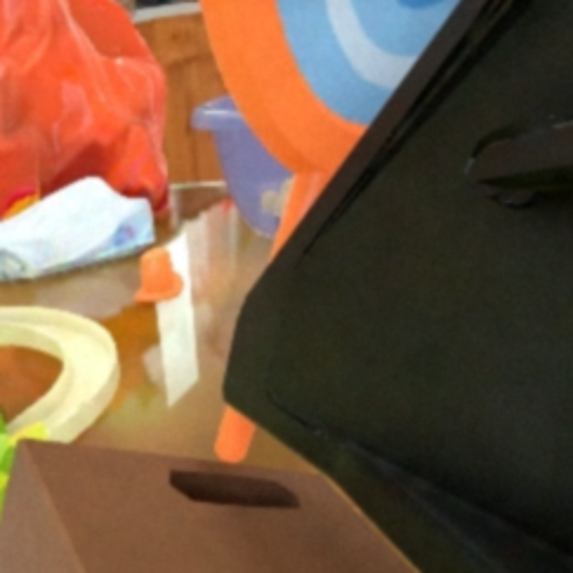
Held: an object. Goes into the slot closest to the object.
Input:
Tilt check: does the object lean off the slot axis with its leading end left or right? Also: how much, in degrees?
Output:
right, 10°
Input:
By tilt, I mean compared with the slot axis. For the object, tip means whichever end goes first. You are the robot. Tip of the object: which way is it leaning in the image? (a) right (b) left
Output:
a
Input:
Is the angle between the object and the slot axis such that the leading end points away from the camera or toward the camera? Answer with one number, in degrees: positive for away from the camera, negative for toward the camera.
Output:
-1
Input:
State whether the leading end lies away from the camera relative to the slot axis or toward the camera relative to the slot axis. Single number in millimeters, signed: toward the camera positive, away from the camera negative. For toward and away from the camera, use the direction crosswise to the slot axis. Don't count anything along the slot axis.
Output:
-2
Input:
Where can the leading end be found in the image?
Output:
(227, 460)
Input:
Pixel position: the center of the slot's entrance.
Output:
(238, 490)
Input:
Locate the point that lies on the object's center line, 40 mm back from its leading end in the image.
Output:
(341, 93)
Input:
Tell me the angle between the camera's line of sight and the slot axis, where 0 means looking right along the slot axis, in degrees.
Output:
66°
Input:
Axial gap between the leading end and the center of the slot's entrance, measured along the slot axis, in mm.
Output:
2 mm
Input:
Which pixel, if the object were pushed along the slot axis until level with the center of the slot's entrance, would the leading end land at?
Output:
(220, 473)
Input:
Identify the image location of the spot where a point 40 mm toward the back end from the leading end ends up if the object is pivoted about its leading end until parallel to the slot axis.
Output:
(407, 116)
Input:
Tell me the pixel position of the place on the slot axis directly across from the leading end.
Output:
(245, 477)
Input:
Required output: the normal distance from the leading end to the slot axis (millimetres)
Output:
4 mm
